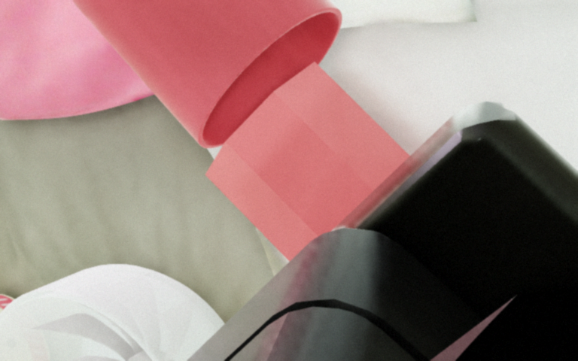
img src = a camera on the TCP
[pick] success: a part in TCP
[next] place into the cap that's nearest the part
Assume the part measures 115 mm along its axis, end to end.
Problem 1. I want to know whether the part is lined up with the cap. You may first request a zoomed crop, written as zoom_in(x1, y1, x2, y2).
zoom_in(90, 0, 450, 360)
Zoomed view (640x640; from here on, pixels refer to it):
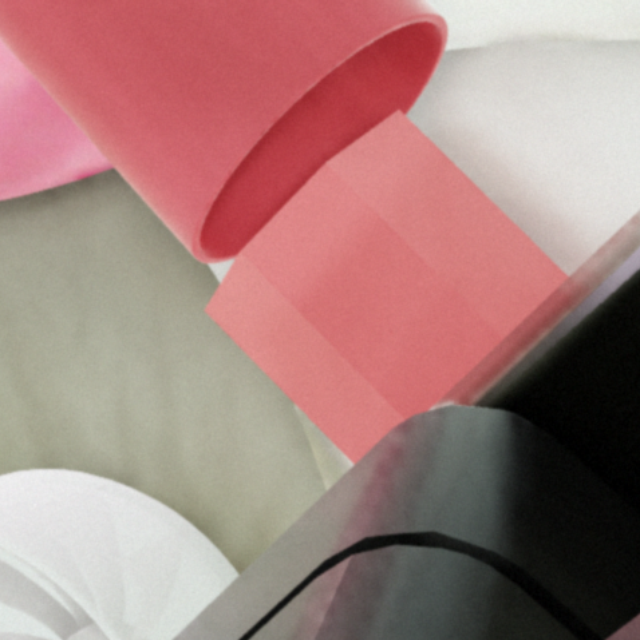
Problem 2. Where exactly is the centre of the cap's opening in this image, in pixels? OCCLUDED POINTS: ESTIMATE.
[323, 145]
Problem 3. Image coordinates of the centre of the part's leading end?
[310, 214]
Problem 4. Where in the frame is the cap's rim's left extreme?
[208, 256]
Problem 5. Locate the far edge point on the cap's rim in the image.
[348, 176]
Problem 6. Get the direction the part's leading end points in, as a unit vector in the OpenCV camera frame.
[-0.70, -0.71, 0.08]
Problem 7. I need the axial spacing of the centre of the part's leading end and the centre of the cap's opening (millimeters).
4 mm
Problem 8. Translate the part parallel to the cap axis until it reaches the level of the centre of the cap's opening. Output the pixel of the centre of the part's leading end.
[281, 183]
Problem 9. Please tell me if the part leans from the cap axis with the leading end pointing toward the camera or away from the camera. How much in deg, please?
Toward, 4°
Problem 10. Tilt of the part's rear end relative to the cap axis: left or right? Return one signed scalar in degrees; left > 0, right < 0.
-1
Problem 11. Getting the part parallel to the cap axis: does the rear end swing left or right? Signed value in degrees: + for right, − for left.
-1
